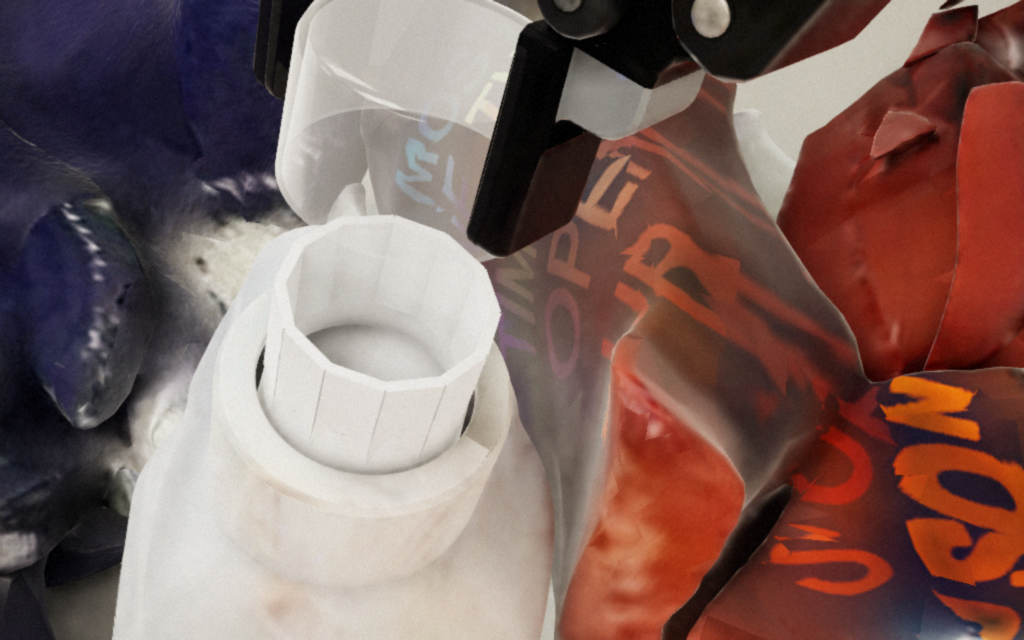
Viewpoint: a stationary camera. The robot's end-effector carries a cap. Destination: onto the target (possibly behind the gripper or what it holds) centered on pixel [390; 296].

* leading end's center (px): [411, 180]
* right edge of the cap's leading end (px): [542, 211]
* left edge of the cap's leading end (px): [277, 148]
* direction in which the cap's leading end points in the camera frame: [-0.23, 0.72, 0.65]
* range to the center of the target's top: 17.9 cm
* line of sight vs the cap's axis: 55°
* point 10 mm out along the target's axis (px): [400, 259]
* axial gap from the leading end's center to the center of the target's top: 16 mm
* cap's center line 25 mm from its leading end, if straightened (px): [441, 63]
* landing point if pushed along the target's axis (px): [395, 244]
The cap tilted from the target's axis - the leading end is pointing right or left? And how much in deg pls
right, 2°
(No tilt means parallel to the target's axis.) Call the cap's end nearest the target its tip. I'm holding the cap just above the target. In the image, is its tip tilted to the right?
Yes
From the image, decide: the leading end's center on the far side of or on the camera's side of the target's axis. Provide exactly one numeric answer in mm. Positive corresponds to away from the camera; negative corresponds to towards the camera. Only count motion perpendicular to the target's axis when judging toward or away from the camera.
13
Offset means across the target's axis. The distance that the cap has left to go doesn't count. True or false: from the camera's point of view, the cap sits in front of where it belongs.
False
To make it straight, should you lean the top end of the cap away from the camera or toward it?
toward
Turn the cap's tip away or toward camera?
away
